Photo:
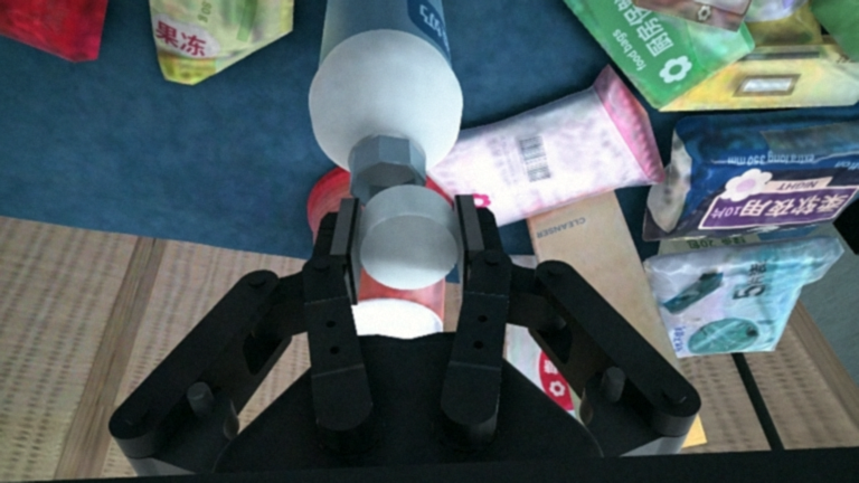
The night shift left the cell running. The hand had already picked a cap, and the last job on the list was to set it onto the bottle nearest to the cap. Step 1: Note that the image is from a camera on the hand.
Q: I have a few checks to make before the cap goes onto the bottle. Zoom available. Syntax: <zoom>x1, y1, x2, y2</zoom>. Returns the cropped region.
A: <zoom>360, 120, 530, 290</zoom>
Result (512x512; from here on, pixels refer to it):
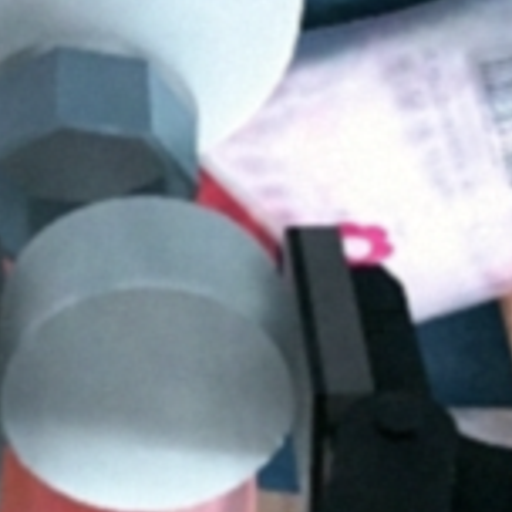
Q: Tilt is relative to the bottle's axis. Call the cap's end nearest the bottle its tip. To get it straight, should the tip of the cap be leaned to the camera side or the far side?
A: Lean it 12° to the camera side.
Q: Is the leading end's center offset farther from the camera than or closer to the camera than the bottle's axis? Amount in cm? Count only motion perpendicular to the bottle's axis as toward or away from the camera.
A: 0.41 cm farther
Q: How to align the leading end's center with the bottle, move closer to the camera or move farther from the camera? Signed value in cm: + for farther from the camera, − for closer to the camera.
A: -0.41
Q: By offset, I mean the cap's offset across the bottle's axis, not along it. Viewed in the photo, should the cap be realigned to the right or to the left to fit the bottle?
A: Left
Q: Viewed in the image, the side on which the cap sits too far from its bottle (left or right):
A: Right
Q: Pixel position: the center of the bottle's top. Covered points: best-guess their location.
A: [83, 206]
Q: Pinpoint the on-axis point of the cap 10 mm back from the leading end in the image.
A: [145, 367]
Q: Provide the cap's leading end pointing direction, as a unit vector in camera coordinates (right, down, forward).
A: [-0.05, -0.62, 0.78]
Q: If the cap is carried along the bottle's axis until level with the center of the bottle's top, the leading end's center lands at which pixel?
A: [139, 226]
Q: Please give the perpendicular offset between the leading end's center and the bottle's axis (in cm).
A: 0.83
